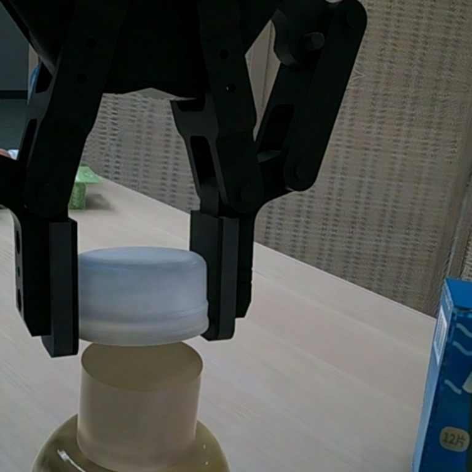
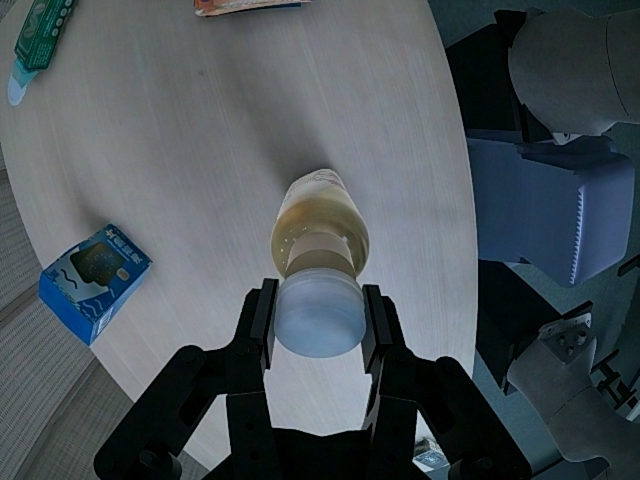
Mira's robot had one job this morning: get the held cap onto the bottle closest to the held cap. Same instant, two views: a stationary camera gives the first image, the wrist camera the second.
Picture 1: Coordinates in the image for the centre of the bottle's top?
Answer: [142, 359]
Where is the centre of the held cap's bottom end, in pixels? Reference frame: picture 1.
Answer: [138, 326]
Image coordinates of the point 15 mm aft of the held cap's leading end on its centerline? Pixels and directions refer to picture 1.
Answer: [138, 276]
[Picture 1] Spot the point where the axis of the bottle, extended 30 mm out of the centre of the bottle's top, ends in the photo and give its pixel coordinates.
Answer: [151, 263]
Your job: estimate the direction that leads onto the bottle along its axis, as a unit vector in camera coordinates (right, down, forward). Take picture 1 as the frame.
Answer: [-0.12, 0.94, 0.31]
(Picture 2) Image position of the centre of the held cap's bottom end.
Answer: [319, 300]
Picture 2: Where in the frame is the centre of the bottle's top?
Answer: [320, 282]
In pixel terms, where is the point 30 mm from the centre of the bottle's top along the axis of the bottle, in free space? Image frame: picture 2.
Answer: [320, 319]
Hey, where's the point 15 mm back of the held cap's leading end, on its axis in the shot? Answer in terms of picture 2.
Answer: [320, 325]
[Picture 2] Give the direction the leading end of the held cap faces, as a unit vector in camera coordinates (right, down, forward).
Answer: [0.00, -0.55, 0.83]
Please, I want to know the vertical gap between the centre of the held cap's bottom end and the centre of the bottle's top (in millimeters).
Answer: 8 mm
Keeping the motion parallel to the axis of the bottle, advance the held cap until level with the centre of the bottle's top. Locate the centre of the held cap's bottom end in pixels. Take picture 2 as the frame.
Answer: [319, 291]
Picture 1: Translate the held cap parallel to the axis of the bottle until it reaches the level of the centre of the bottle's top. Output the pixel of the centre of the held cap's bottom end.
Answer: [136, 350]
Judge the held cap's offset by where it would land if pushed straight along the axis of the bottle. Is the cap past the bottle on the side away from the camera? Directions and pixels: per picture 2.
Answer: Yes
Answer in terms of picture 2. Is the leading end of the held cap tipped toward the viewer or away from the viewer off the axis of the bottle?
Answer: toward
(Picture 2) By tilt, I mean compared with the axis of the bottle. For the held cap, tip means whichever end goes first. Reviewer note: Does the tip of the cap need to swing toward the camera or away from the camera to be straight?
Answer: The tip needs to swing 12° away from the camera.
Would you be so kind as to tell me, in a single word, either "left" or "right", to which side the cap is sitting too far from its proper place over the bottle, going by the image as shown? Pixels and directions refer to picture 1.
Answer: left
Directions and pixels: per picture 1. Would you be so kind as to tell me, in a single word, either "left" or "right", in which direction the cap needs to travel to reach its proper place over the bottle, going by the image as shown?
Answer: right
